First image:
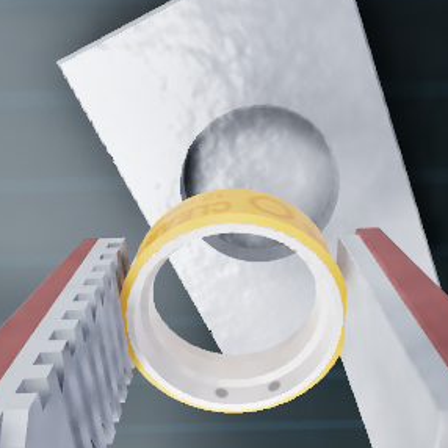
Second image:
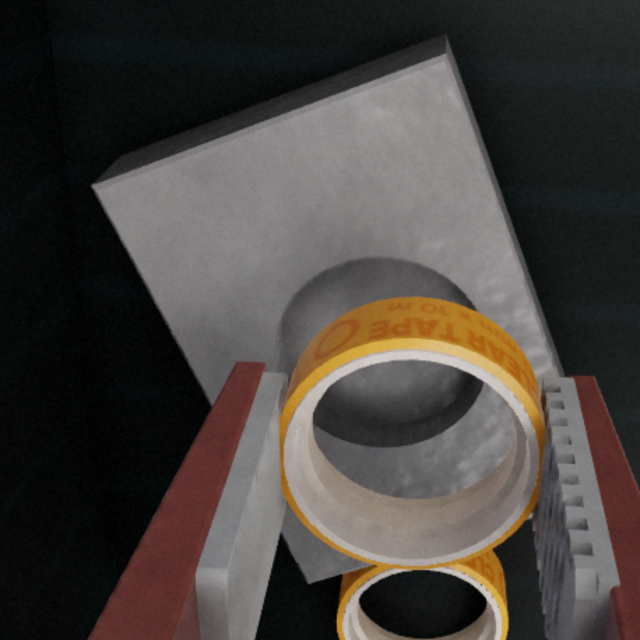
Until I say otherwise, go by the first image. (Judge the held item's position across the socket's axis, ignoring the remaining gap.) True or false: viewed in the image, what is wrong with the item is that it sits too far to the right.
False

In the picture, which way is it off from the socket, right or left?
left

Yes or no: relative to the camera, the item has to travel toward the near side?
Yes
